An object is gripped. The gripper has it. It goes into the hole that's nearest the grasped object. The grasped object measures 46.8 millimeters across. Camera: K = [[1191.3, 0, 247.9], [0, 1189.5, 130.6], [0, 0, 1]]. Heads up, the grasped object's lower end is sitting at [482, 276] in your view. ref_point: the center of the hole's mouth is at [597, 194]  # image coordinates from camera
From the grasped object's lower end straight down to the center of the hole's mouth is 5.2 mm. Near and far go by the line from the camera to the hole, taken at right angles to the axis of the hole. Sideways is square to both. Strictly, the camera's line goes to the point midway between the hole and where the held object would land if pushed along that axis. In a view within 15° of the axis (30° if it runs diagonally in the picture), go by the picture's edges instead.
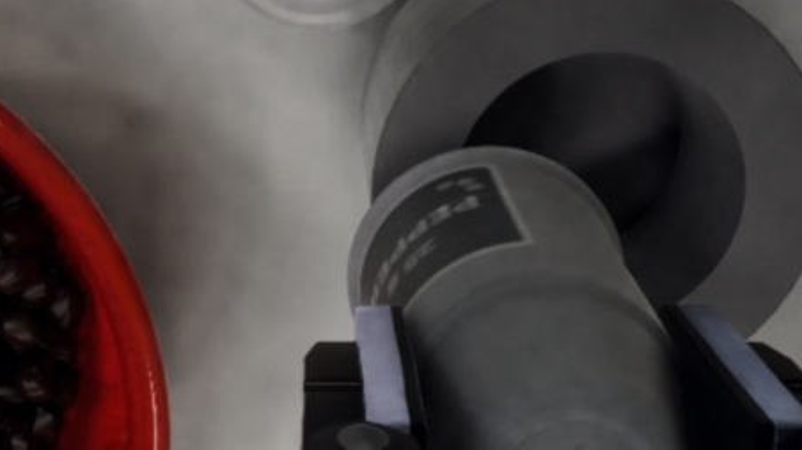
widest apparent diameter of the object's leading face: 275 px
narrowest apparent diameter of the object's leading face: 254 px
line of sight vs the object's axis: 22 degrees
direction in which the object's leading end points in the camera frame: [0.04, -0.23, 0.97]
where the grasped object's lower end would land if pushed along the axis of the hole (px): [478, 265]
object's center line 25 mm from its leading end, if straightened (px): [505, 336]
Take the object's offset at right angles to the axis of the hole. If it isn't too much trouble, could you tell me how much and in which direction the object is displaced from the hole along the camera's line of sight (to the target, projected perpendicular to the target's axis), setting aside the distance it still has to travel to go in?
2 mm away from the camera
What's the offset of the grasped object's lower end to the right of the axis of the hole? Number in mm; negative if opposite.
-24
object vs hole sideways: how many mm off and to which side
24 mm, left
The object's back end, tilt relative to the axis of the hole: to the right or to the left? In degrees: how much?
1 degree right
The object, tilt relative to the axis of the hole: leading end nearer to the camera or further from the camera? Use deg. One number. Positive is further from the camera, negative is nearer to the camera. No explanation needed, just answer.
1
